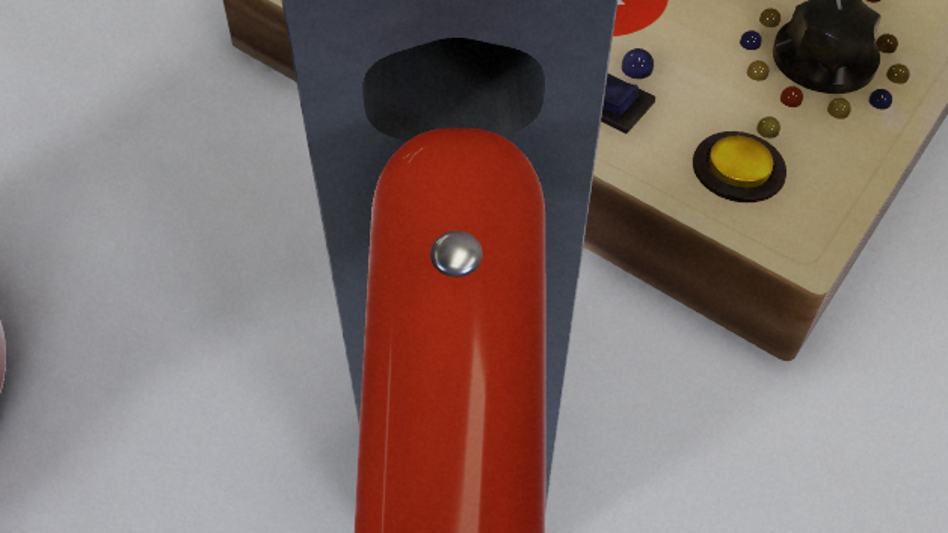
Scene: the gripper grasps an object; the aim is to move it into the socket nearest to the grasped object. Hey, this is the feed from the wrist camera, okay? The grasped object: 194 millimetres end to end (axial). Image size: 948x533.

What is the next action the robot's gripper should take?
Tilt the object's back end 5° right and 9° to the near side, pivoting on its leading end. Then guide it straight in.

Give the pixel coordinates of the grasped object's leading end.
(460, 135)

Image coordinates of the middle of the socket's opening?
(453, 94)

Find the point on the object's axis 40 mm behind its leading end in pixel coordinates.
(450, 515)

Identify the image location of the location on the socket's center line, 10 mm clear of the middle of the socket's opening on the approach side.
(458, 161)

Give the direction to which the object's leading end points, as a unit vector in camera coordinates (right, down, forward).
[0.04, -0.87, 0.49]

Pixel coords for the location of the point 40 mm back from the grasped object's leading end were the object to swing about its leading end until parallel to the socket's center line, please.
(486, 490)

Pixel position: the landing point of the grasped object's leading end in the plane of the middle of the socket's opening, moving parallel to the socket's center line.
(457, 92)
